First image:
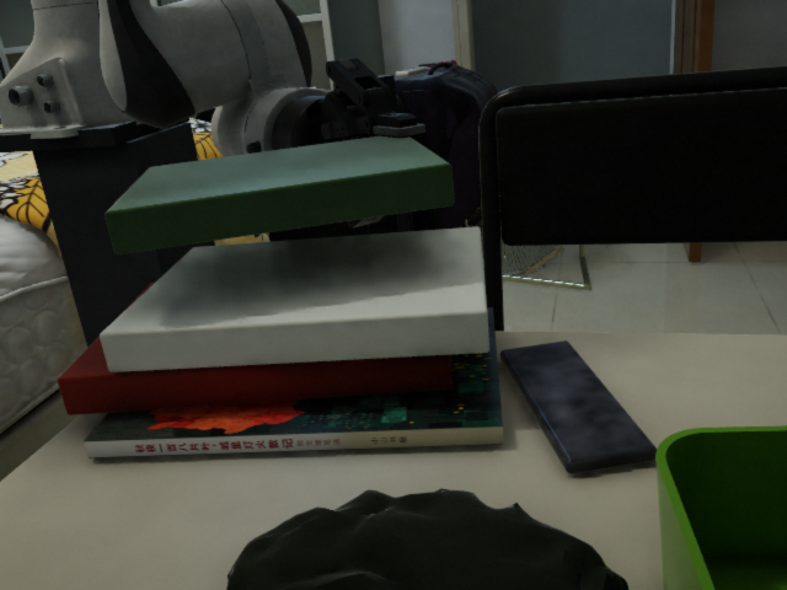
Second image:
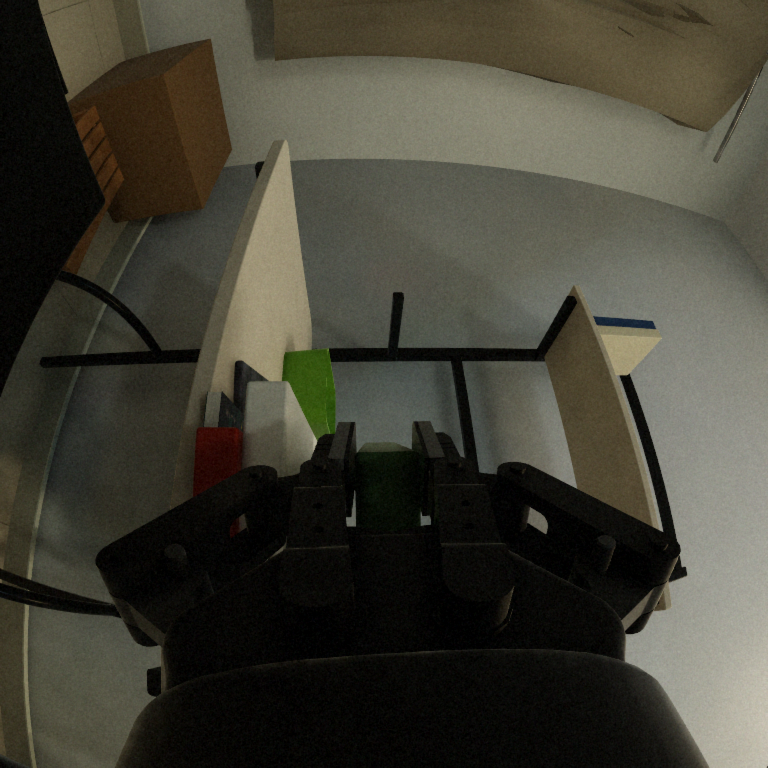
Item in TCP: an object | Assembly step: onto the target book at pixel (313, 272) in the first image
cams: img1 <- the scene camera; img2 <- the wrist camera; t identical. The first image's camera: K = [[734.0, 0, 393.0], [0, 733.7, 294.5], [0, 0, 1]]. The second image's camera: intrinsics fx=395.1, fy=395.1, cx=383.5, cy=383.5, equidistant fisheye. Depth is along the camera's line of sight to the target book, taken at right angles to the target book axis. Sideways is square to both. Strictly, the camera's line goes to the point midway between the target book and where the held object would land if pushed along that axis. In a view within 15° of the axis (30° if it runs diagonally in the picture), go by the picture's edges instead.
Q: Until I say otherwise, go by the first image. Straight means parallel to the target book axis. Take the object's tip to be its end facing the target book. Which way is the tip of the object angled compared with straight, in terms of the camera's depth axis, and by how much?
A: Toward the camera, 1.7°
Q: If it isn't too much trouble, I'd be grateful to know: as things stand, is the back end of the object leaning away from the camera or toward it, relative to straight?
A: Away
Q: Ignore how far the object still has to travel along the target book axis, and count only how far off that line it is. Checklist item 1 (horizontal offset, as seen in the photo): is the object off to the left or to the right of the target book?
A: Left
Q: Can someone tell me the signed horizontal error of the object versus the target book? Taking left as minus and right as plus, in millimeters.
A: -9 mm
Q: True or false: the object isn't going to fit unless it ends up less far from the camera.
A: True
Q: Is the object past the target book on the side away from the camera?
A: Yes
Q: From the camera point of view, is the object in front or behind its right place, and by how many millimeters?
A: Behind, 36 mm
